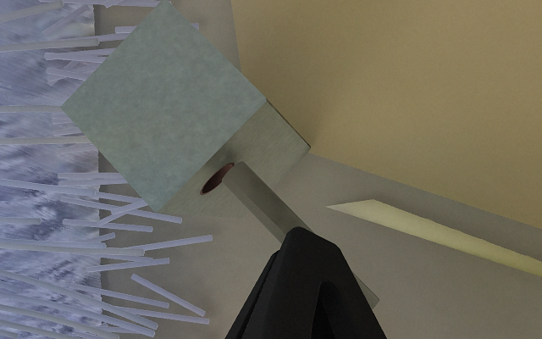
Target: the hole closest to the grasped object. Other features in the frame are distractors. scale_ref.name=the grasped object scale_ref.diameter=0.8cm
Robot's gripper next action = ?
Shift the grasped object 4.2 mm to the left and 2.7 mm further from the camera. Then guide it straight in.

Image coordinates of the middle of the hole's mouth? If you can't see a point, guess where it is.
[217, 178]

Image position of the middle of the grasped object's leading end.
[232, 171]

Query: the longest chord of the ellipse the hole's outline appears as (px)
41 px

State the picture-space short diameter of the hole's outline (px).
10 px

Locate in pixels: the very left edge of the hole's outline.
[202, 193]

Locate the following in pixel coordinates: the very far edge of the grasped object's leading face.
[234, 173]

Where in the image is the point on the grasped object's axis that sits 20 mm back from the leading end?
[285, 225]

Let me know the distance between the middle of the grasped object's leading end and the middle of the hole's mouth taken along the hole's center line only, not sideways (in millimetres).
2.0 mm

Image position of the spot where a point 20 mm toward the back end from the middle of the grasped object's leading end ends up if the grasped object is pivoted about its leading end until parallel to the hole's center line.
[284, 226]

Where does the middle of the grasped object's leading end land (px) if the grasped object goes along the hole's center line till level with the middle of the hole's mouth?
[227, 166]

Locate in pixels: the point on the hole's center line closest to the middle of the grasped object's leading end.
[222, 184]
